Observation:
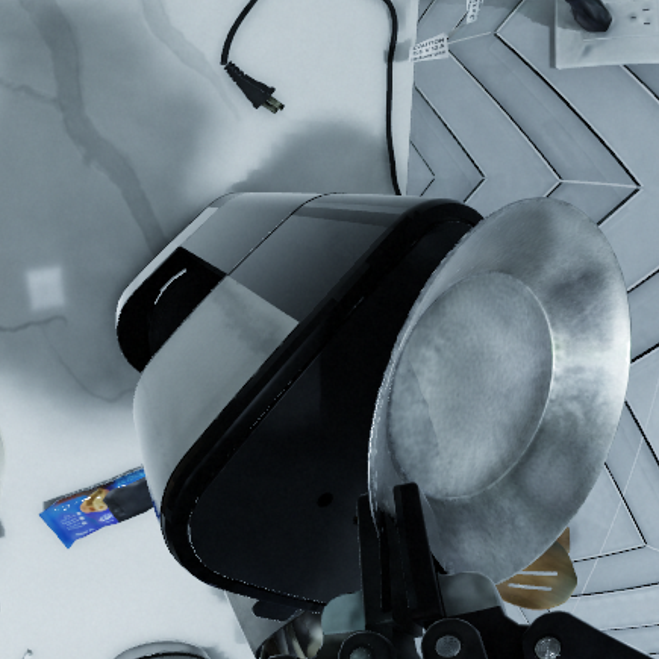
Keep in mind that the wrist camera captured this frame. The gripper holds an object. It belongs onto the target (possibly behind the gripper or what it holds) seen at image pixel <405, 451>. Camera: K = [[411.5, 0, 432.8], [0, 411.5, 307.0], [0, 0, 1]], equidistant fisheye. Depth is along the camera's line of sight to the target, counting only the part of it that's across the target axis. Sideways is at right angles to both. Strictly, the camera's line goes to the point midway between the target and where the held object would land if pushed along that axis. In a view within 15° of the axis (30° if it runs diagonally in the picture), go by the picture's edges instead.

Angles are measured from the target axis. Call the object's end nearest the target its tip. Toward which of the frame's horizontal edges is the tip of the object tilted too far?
Toward the bottom edge
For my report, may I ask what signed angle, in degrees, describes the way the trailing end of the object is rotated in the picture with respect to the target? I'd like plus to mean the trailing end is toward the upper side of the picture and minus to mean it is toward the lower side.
+5°
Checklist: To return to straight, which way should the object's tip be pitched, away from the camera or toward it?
The tip should be pitched 7° toward the camera.
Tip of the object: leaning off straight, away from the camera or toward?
Away
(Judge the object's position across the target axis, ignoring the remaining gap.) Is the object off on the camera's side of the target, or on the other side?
the other side
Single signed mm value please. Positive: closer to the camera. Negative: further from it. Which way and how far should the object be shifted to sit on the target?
2
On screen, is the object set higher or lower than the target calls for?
higher
